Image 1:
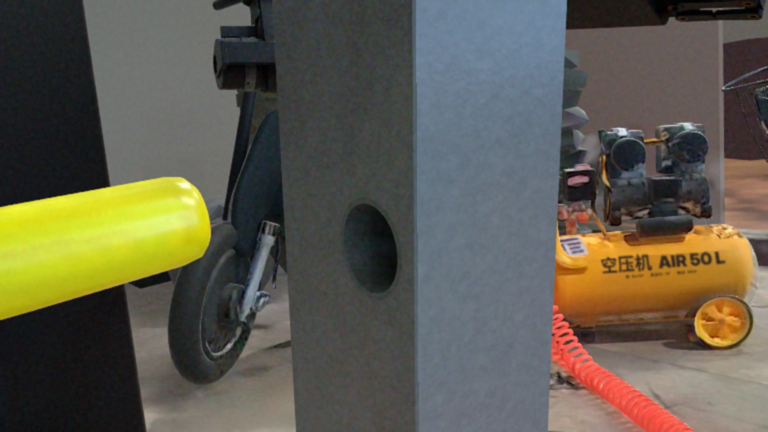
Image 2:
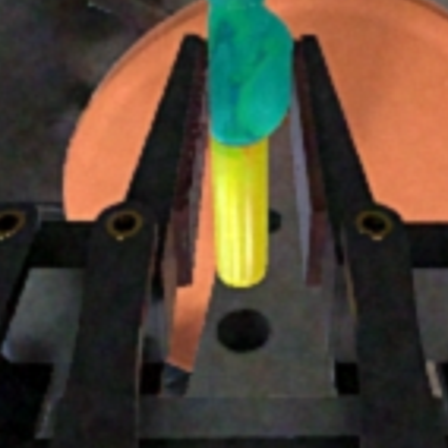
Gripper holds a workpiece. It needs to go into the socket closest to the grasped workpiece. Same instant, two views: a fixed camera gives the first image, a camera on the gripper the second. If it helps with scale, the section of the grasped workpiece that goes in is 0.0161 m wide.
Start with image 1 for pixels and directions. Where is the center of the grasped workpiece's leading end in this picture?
[201, 214]

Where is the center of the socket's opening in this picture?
[369, 248]

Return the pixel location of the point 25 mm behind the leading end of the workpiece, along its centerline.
[48, 251]

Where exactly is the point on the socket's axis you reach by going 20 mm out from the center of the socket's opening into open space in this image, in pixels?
[284, 268]

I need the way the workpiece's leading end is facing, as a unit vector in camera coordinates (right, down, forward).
[0.80, -0.23, 0.56]

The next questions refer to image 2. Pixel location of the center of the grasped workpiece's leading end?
[242, 277]

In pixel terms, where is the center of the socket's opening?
[243, 330]

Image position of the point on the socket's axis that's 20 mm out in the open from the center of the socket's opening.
[241, 285]

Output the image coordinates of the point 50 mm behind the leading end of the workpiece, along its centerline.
[239, 131]

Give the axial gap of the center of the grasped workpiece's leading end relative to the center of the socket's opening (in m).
0.0346 m

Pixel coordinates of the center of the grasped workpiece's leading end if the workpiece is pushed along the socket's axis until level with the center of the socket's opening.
[245, 360]

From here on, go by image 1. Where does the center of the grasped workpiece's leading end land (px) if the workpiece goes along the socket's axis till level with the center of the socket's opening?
[361, 188]

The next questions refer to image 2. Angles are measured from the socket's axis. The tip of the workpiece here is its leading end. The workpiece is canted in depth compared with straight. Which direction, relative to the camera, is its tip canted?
Toward the camera

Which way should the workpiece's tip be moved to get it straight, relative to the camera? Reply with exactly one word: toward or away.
away

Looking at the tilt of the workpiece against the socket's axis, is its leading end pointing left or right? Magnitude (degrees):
Left, 1°

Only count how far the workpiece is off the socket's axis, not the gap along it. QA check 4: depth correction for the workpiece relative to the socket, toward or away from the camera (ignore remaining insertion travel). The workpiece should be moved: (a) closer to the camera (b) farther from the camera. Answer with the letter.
b

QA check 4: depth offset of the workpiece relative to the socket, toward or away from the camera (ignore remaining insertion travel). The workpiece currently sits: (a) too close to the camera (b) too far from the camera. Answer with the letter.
a
